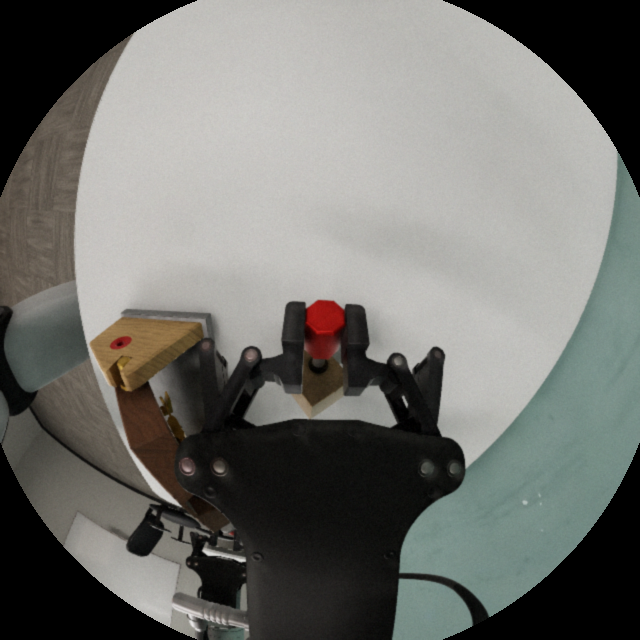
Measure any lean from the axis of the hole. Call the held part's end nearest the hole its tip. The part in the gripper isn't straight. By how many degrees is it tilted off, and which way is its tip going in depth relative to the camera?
9°, tip away from the camera

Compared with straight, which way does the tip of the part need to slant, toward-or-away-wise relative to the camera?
Toward the camera

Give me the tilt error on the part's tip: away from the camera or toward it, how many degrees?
Away from the camera, 9°
